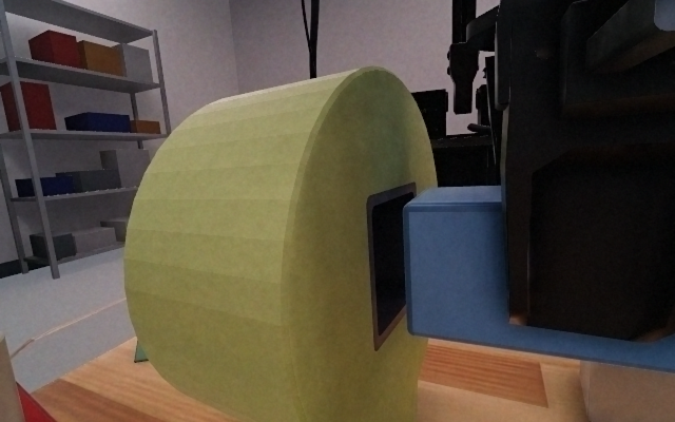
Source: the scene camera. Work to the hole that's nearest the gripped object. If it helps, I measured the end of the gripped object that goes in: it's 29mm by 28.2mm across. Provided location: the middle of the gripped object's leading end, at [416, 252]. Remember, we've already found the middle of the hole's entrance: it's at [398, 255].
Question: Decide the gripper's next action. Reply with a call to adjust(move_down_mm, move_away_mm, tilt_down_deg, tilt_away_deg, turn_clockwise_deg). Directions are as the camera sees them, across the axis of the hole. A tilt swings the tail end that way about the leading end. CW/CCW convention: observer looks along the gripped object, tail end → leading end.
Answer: adjust(1.2, 3.8, 2, -6, 1)
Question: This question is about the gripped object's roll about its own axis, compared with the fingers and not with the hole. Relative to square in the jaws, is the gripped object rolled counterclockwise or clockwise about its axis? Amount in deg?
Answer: clockwise, 1 degree
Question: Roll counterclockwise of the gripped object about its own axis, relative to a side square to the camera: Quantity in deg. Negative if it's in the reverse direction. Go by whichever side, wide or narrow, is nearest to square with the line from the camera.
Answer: 18
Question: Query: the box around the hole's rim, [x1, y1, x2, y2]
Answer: [371, 191, 417, 338]
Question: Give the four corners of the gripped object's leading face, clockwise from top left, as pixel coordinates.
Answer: [400, 204], [424, 187], [426, 286], [405, 337]
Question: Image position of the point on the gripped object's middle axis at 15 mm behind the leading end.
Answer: [483, 256]
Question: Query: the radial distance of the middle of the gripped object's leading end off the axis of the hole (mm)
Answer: 4 mm
